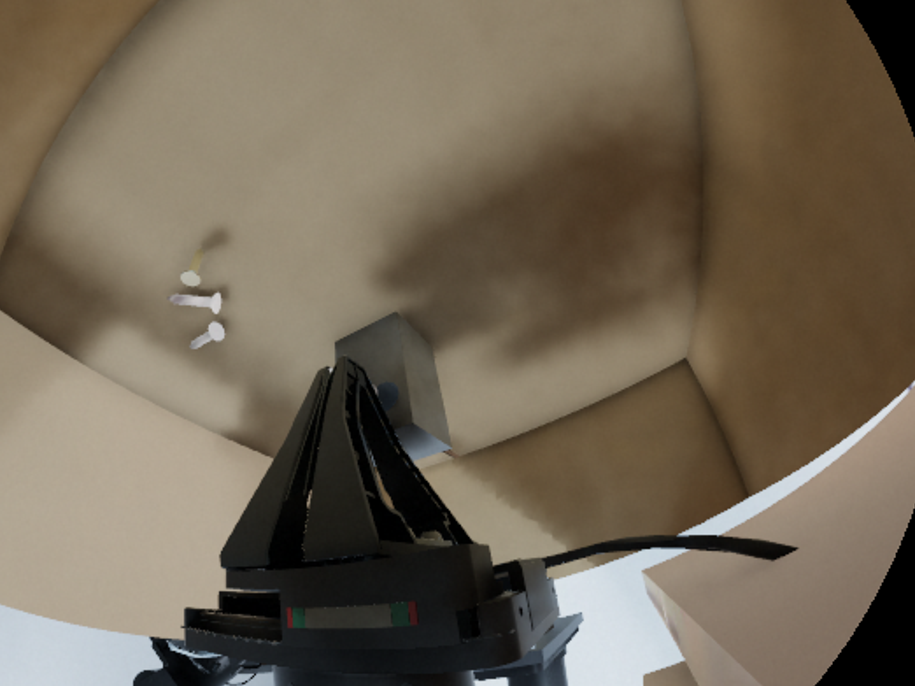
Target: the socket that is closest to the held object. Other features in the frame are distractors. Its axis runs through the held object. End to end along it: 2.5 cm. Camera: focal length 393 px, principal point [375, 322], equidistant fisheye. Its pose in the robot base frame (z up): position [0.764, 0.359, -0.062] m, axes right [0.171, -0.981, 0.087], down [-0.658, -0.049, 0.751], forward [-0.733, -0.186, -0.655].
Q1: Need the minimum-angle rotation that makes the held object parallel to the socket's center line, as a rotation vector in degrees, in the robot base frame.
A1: [-1, 1, 1]
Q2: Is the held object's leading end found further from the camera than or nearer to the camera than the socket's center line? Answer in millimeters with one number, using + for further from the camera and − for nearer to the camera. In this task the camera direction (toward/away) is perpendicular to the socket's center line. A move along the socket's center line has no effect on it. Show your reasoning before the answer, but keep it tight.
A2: Leading end at [367, 394], socket at [384, 396]
Gap along the axis ≈ 5.4 mm
Pushed straight in, it lands at [375, 399]
Its miss has a component of 5.9 px further from the camera
Scale that way ≈ 1.81 px/mm
Offset = 5.9 / 1.81 = 3.3 mm
Answer: 3.3
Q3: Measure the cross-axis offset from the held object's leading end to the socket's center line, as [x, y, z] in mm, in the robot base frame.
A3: [3.1, -3.3, 0.4]
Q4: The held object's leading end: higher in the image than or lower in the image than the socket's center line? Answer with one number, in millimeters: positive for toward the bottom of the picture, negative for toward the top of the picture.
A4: 3.2
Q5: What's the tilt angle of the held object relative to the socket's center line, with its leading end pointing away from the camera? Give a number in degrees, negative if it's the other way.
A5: 2
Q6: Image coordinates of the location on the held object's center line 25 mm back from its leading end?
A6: [330, 369]
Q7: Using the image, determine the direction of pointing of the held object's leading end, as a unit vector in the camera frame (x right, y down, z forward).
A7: [0.53, 0.50, 0.69]
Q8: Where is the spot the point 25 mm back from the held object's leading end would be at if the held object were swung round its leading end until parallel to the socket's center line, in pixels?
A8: [329, 368]
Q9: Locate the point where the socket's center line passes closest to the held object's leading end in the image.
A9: [377, 391]
